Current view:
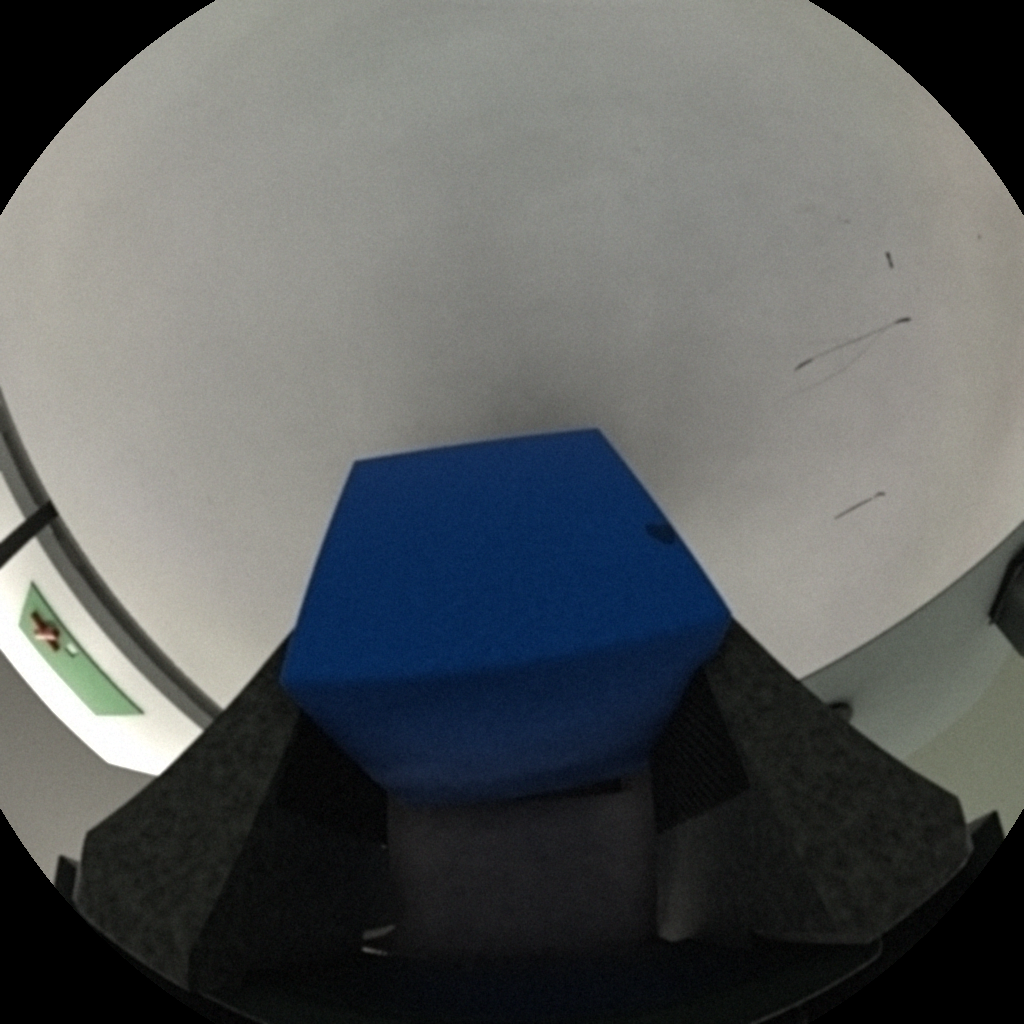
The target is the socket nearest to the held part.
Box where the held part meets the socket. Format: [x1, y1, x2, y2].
[210, 460, 750, 1000]
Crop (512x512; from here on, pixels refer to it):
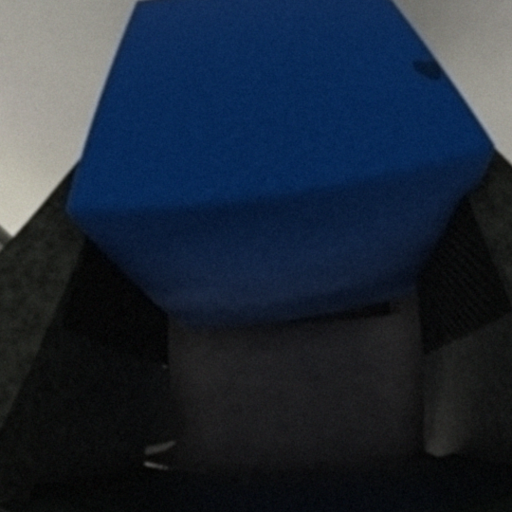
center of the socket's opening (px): x=298, y=238
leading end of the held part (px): x=286, y=221
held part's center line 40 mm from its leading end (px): x=268, y=98
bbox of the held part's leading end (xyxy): [186, 131, 417, 329]
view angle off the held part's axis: 29°
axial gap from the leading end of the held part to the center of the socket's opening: 1.61 cm
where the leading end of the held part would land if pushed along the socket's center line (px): x=291, y=255
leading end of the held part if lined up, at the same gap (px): x=294, y=203
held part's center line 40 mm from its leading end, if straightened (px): x=268, y=82
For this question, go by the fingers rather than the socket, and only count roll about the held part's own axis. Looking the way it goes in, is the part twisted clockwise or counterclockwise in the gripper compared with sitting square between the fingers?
It's twisted counterclockwise in the gripper.
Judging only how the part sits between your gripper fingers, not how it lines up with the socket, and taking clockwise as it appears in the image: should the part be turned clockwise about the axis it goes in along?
Yes
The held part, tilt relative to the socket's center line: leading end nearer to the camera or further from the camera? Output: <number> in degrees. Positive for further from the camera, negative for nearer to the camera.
6
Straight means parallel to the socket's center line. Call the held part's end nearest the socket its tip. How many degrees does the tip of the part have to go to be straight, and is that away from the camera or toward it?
6°, toward the camera
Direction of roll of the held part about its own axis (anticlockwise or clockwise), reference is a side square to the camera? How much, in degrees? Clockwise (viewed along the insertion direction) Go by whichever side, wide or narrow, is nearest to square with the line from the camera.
0°
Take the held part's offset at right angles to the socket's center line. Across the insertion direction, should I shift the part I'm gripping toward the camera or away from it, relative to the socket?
I should shift it away from the camera.
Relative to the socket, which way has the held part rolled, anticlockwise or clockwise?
anticlockwise
